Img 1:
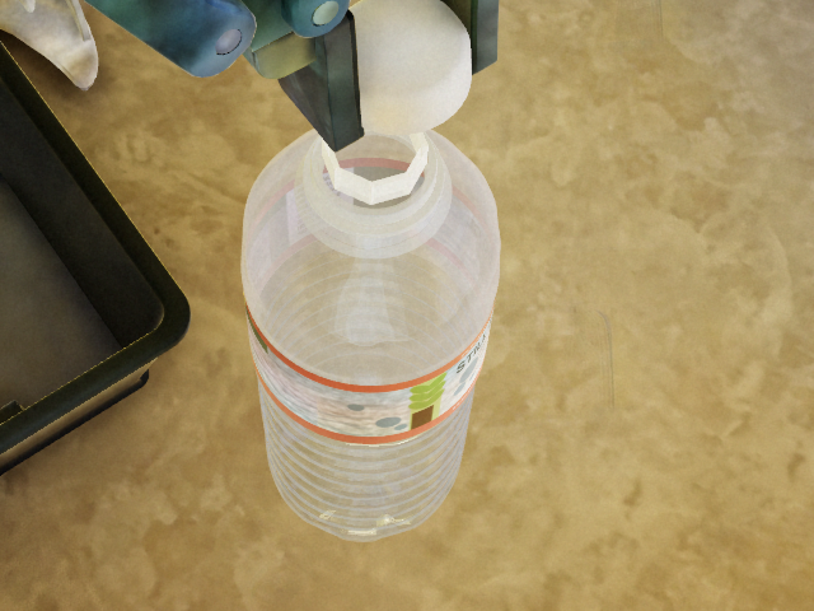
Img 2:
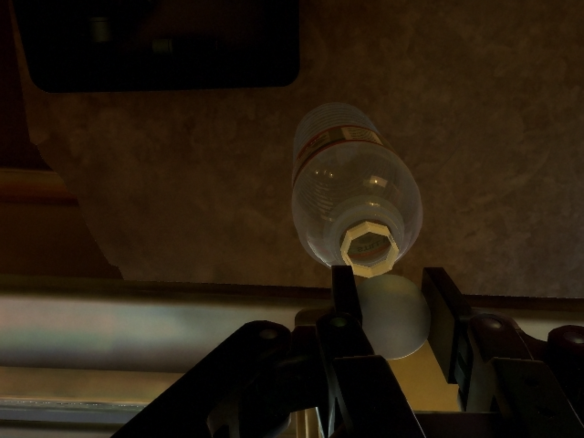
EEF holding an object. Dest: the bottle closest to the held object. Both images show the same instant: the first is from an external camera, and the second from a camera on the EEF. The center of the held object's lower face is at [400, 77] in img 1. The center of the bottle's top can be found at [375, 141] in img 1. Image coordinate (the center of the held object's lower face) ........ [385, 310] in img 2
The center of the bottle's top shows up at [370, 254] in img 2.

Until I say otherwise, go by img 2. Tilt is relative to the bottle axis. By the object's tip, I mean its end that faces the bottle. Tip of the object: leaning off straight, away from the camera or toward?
Away

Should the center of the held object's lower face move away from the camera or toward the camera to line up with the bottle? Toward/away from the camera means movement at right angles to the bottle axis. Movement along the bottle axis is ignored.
toward

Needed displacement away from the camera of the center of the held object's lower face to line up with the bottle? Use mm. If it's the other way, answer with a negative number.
-6

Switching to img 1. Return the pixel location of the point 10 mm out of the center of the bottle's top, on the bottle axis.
[376, 116]

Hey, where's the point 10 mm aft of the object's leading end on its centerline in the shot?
[398, 45]

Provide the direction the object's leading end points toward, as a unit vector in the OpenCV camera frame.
[0.03, 0.48, 0.88]

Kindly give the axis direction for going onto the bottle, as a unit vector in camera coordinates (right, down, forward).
[-0.04, 0.44, 0.89]

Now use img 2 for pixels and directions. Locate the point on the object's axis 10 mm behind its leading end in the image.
[390, 325]

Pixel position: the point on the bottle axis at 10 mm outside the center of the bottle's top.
[374, 265]

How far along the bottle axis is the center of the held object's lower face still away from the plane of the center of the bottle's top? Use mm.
31 mm

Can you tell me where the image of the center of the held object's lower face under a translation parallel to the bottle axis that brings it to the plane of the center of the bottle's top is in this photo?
[372, 267]

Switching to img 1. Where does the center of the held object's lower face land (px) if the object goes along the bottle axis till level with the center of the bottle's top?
[395, 160]
